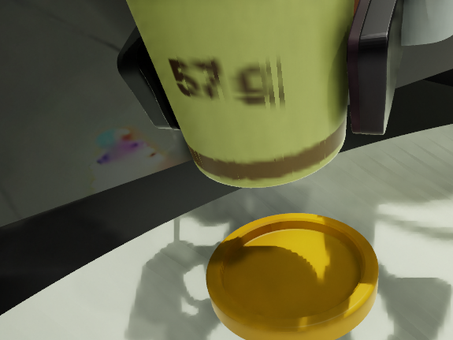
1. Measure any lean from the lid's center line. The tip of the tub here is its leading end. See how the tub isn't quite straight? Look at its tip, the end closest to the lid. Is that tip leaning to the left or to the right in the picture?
Right
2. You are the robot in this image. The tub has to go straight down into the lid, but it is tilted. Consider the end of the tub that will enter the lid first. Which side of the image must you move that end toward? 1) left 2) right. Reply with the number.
1
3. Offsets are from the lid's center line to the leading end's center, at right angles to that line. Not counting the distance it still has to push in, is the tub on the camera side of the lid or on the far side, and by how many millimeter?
On the far side, 4.1 mm.
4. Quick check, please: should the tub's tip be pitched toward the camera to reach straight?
Yes
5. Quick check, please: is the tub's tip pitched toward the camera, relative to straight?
No
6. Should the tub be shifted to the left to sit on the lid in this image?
No
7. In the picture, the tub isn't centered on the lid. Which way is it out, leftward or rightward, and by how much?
Leftward, 2.0 mm
